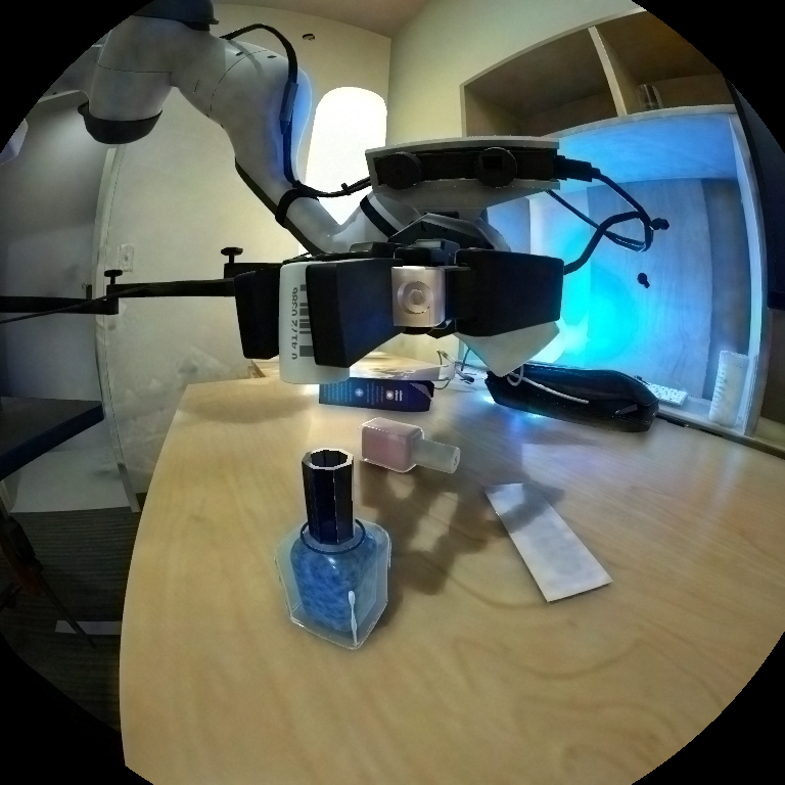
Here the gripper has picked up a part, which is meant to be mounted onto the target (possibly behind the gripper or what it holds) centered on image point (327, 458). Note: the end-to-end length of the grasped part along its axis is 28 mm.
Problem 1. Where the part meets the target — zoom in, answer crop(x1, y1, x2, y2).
crop(220, 350, 370, 500)
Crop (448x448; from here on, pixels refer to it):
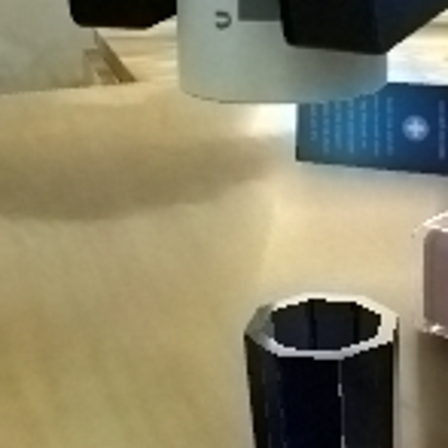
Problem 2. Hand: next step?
Move the part 2.6 mm to the right and 4.6 mm toward the viewer. Then slide it straight on.
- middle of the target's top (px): (321, 323)
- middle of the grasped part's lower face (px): (283, 82)
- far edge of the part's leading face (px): (284, 63)
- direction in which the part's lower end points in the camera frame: [-0.03, 0.97, 0.24]
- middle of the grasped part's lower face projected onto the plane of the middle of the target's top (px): (291, 303)
